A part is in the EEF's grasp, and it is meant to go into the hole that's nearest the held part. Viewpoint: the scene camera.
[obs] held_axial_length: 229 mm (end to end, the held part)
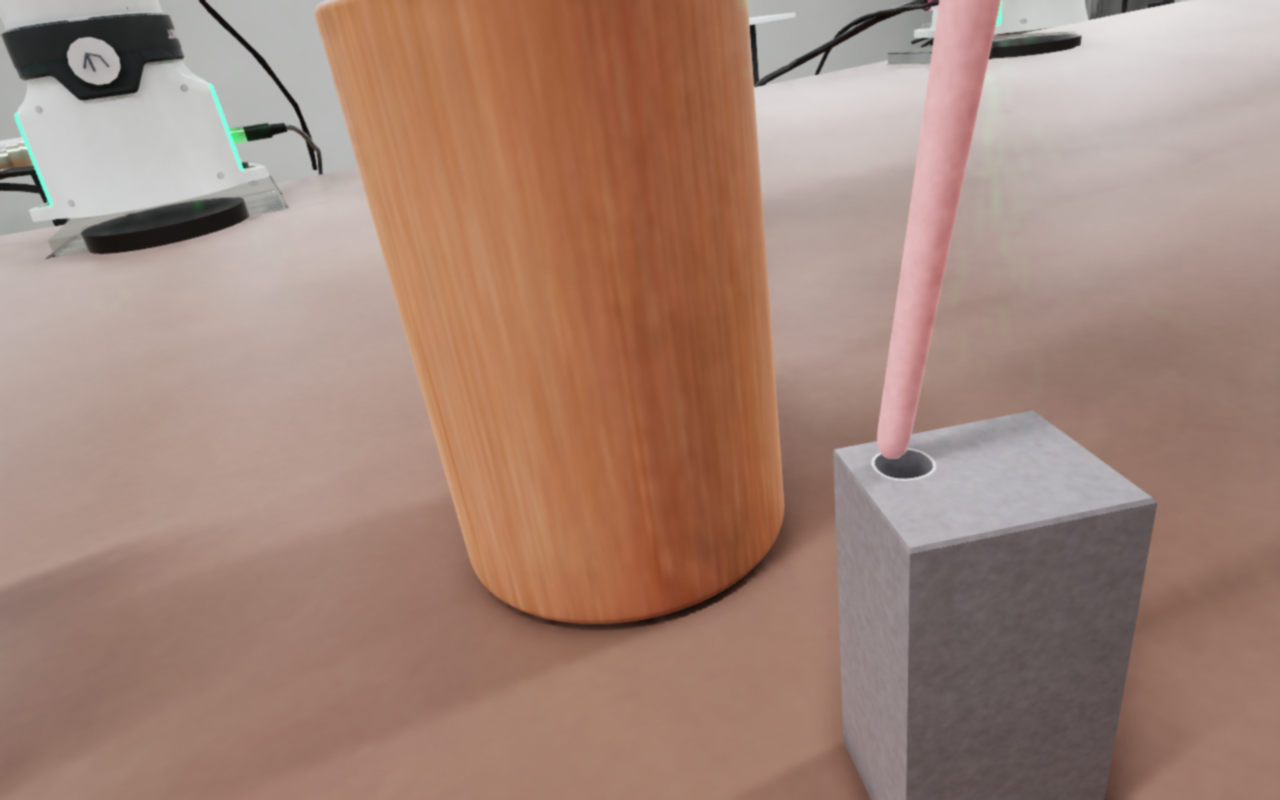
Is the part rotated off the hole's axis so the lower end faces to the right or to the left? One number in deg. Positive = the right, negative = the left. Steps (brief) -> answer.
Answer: Lower end at (890, 456)
30 mm back along its center line: (927, 241)
If it were straight, that would be at (890, 238)
The difference has a component of 37.1 px to the right
At about 9.07 px/mm, that's 37.1 / 9.07 = 4.1 mm
Its top leans asin(4.1 / 30) = 8° that way, so its lower end points to the left
Answer: -8
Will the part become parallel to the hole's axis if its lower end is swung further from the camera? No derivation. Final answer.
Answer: no
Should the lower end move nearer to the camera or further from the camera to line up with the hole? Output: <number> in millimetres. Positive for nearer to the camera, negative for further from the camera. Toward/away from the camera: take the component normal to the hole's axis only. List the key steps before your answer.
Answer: Lower end at (890, 456), hole at (903, 463)
Gap along the axis ≈ 0.9 mm
Pushed straight in, it lands at (890, 462)
Its miss has a component of 1.1 px further from the camera
Scale that way ≈ 3.9 px/mm
Offset = 1.1 / 3.9 = 0.3 mm
Answer: 0.3
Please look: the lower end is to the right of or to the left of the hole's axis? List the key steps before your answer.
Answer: Lower end at (890, 456), hole at (903, 463)
Gap along the axis ≈ 0.9 mm
Pushed straight in, it lands at (890, 462)
Its miss has a component of 13.1 px to the left
Scale that way ≈ 7.82 px/mm
Offset = 13.1 / 7.82 = 1.7 mm
Answer: left
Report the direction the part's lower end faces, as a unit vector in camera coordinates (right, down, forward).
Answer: [0.02, 0.86, 0.51]
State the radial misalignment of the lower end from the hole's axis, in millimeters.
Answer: 1.7 mm
